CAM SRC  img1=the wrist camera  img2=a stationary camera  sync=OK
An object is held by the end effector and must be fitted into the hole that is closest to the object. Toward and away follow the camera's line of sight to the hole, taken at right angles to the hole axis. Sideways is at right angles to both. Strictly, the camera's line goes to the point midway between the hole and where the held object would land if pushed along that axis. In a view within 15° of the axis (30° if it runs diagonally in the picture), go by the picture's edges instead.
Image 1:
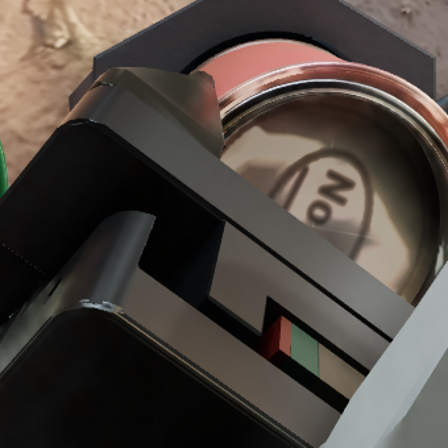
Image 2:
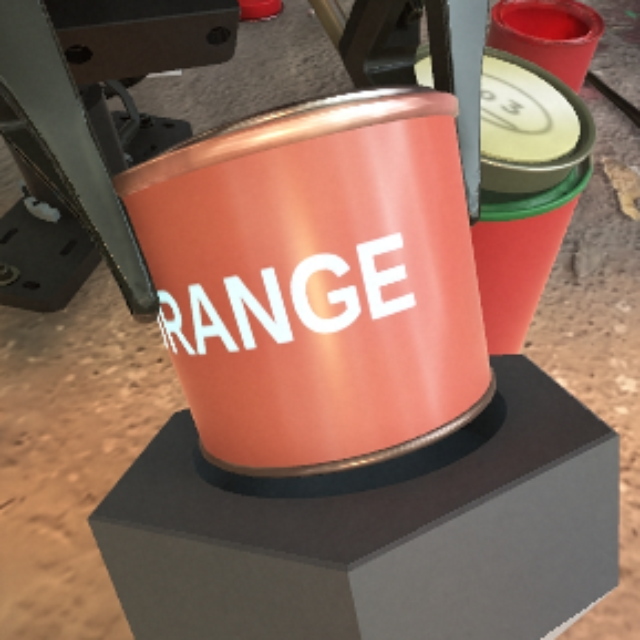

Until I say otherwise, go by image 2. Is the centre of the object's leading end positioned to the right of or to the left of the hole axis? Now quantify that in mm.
0 mm
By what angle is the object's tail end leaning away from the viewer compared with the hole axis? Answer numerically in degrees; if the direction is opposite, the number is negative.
-0.8
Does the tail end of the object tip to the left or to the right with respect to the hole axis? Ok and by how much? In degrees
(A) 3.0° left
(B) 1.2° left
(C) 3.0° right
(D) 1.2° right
A
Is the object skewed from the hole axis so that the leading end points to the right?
Yes
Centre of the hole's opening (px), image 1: (270, 160)
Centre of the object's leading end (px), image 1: (271, 162)
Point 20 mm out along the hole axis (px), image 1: (278, 176)
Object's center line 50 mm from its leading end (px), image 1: (303, 222)
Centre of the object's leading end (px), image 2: (345, 404)
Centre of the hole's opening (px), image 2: (346, 419)
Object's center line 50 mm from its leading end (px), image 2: (298, 212)
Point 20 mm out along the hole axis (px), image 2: (333, 349)
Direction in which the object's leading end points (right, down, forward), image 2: [0.22, 0.90, 0.38]
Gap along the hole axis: 4 mm
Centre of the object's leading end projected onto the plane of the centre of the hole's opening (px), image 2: (348, 419)
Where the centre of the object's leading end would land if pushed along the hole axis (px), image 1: (269, 159)
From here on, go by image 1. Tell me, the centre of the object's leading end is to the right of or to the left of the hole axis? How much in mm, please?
0 mm
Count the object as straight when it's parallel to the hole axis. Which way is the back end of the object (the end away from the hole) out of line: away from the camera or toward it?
Away from the camera
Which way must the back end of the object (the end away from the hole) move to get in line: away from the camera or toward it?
Toward it
